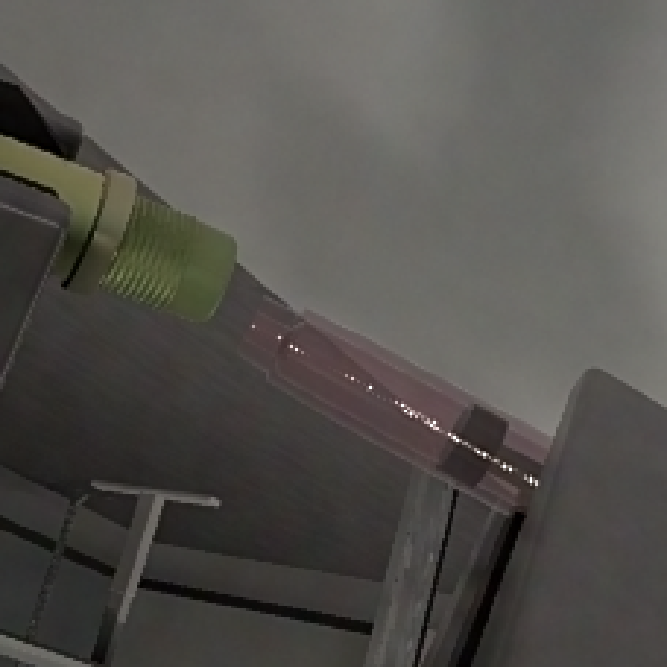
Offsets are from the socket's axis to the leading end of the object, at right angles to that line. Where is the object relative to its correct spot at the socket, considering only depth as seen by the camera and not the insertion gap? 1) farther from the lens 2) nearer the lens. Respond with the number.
2
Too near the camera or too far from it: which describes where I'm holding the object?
Too near the camera.
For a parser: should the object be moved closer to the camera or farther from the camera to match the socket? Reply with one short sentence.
It should be moved farther from the camera.
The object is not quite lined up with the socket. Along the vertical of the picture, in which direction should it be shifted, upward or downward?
Upward
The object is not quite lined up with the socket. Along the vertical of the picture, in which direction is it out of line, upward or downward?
Downward
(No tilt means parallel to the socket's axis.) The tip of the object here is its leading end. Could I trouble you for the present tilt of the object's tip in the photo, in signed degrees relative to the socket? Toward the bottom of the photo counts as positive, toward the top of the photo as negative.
-7°
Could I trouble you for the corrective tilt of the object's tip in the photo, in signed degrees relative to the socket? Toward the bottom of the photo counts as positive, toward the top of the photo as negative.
+7°
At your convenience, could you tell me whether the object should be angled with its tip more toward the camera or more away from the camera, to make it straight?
Toward
